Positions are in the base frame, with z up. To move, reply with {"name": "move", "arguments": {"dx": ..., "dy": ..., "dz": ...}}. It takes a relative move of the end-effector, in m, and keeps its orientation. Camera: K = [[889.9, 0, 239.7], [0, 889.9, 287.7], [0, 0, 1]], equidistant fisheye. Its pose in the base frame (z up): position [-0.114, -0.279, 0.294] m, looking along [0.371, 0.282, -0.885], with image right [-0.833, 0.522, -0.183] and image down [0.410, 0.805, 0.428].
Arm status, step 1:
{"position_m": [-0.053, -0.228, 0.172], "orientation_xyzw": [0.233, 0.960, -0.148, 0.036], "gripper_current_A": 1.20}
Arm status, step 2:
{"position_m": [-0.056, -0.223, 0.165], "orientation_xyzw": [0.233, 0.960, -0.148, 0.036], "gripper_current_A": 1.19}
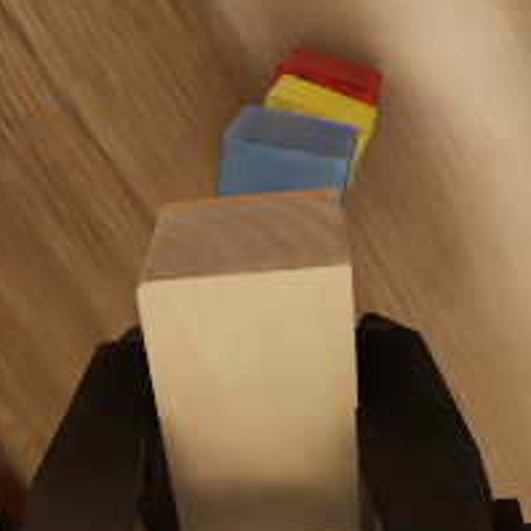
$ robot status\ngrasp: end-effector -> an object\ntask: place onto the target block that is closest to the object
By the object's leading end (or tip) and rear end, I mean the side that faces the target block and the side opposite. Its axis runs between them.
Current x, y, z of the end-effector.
[-0.056, -0.223, 0.165]

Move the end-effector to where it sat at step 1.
{"name": "move", "arguments": {"dx": 0.003, "dy": -0.005, "dz": 0.007}}

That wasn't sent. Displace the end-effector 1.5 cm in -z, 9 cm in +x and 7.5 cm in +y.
{"name": "move", "arguments": {"dx": 0.090, "dy": 0.075, "dz": -0.015}}

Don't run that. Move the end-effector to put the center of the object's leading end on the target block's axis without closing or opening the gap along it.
{"name": "move", "arguments": {"dx": 0.012, "dy": 0.003, "dz": 0.000}}
